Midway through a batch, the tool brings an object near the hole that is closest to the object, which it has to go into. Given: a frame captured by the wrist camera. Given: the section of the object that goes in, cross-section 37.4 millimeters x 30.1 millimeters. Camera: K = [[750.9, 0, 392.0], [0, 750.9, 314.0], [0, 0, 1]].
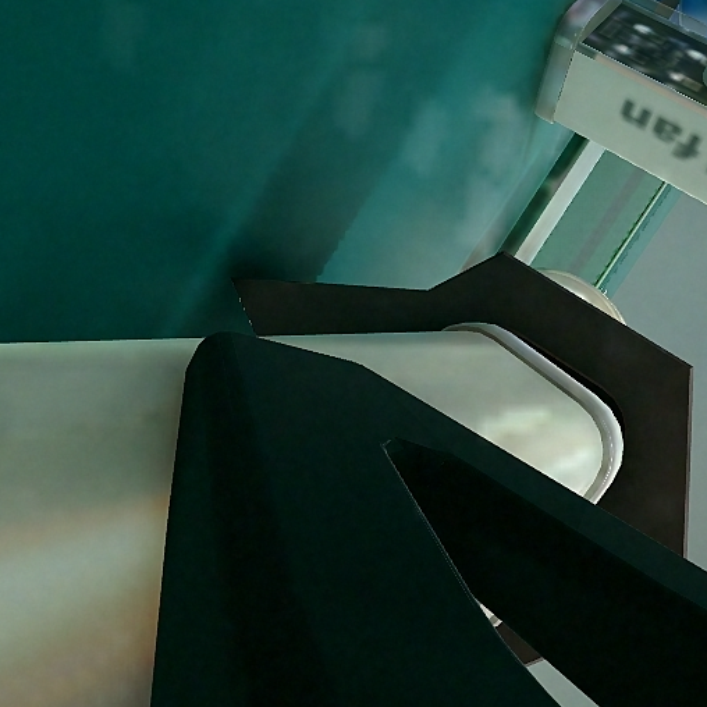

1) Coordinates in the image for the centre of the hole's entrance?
[489, 462]

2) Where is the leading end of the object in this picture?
[484, 468]

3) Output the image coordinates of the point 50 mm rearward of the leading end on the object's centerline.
[248, 568]

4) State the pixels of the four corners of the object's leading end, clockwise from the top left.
[471, 301], [650, 432], [496, 639], [350, 497]

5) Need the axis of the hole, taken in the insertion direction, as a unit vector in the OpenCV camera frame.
[0.25, 0.13, 0.96]

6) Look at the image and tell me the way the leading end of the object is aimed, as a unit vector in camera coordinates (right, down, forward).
[0.51, 0.01, 0.86]

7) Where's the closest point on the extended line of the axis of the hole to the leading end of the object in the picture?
[483, 465]

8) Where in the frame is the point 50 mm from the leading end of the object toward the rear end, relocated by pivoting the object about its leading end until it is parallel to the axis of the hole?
[399, 511]

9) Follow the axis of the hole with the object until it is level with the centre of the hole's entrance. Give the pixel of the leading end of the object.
[490, 465]

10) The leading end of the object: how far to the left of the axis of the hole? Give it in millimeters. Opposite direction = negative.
-0.1

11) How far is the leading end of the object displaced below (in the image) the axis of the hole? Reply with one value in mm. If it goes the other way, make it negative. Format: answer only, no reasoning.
0.4

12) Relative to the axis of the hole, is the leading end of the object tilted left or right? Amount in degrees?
Right, 16°

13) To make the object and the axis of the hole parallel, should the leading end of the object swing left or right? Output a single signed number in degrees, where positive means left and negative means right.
16

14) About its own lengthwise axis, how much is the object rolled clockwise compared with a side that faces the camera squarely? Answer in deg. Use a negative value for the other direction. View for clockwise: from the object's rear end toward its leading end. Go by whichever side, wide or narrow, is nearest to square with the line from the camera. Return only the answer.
-30

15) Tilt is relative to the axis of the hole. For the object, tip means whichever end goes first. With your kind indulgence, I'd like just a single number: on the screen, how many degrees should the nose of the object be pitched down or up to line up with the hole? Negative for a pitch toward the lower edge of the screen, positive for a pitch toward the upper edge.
-6°

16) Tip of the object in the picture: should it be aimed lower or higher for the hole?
lower

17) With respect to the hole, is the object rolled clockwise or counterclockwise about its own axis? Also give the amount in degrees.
Clockwise, 2°

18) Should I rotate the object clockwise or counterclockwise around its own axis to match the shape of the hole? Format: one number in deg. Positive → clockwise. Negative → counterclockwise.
-2
